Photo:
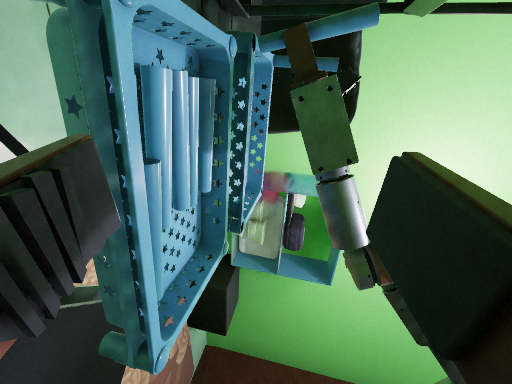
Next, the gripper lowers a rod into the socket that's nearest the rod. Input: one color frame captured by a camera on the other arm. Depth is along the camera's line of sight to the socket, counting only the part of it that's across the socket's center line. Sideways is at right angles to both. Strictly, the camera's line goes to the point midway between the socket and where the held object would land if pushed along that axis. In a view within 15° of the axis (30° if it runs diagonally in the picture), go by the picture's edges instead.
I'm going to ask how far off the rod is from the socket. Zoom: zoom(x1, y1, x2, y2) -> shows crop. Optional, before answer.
zoom(210, 0, 310, 100)
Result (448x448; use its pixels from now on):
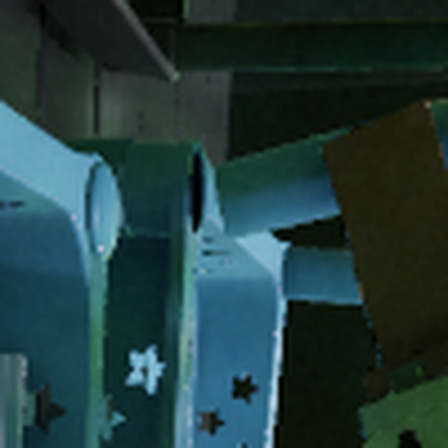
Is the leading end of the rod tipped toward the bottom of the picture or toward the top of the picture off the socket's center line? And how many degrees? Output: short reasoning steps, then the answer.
Leading end at (219, 204)
50 mm back along its center line: (407, 154)
If it were straight, that would be at (407, 214)
The difference has a component of 59.5 px toward the top of the picture
At about 4.56 px/mm, that's 59.5 / 4.56 = 13.0 mm
Its back end leans asin(13.0 / 50) = 15° that way, so its leading end points toward the bottom of the picture
=> 15° down
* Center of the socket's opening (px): (197, 191)
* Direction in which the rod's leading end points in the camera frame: [-0.97, 0.12, 0.22]
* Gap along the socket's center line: 7.0 mm
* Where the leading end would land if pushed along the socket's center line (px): (193, 203)
